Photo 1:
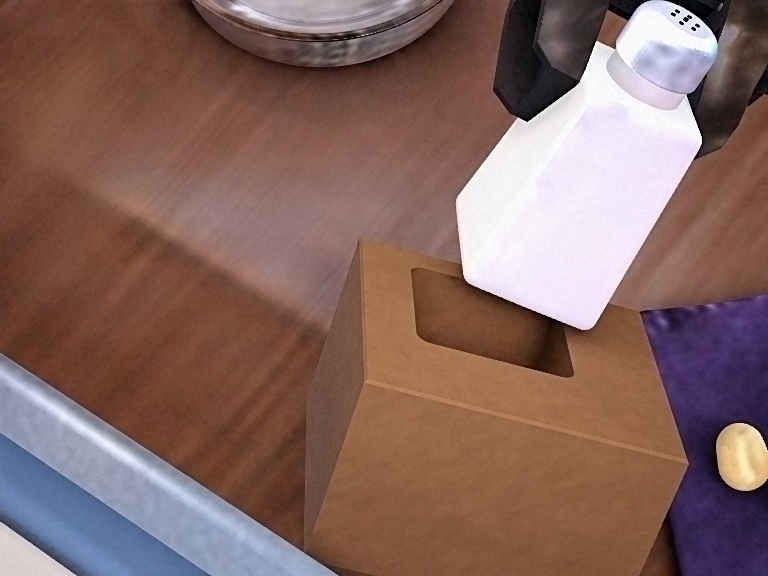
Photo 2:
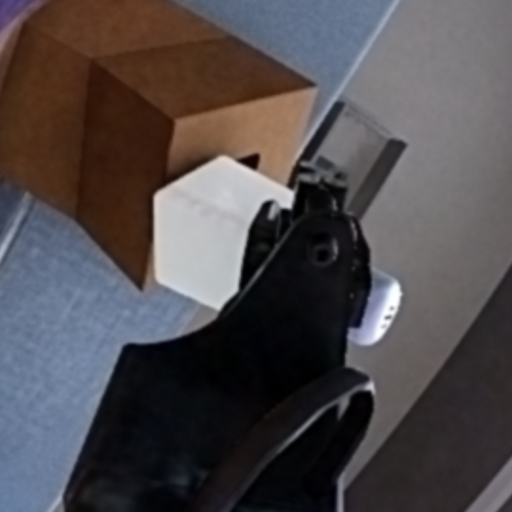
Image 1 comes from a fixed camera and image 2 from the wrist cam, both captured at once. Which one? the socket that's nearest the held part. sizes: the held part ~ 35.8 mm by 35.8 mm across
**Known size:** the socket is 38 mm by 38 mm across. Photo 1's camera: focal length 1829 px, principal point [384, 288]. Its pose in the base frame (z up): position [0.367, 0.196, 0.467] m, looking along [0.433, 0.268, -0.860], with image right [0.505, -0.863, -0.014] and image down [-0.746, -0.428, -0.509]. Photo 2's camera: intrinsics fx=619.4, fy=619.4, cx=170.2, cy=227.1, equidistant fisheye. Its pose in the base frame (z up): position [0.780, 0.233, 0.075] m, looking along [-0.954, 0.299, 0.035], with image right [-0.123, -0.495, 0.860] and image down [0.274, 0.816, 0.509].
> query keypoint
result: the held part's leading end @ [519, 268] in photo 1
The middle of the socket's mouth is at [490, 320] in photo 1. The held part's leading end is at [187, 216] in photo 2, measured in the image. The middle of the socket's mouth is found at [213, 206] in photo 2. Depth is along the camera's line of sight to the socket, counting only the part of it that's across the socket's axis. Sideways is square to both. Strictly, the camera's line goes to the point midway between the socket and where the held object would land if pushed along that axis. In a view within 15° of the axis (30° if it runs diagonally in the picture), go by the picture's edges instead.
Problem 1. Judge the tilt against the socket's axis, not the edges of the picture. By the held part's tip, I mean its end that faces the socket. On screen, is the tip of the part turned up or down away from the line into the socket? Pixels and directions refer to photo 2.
down
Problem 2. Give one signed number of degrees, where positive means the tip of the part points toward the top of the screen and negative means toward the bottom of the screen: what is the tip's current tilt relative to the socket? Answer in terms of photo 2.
-12.9
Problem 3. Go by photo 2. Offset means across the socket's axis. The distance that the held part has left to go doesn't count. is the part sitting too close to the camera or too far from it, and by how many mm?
too close to the camera, 18.9 mm
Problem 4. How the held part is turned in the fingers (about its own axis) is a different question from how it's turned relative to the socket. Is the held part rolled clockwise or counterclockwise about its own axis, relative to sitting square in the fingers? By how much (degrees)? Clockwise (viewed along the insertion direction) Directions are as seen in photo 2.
6.6 degrees counterclockwise
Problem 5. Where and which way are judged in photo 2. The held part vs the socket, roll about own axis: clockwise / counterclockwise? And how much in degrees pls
3.6 degrees counterclockwise
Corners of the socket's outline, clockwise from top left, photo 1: [410, 264], [557, 303], [576, 380], [417, 339]
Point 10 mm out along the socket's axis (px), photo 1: [504, 284]
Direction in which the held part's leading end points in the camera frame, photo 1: [-0.45, 0.73, 0.52]
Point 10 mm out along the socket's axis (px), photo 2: [232, 221]
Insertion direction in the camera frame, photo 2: [-0.61, -0.57, 0.54]
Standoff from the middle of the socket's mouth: 6.2 mm
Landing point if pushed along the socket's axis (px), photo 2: [175, 205]
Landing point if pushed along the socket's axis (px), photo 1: [511, 290]
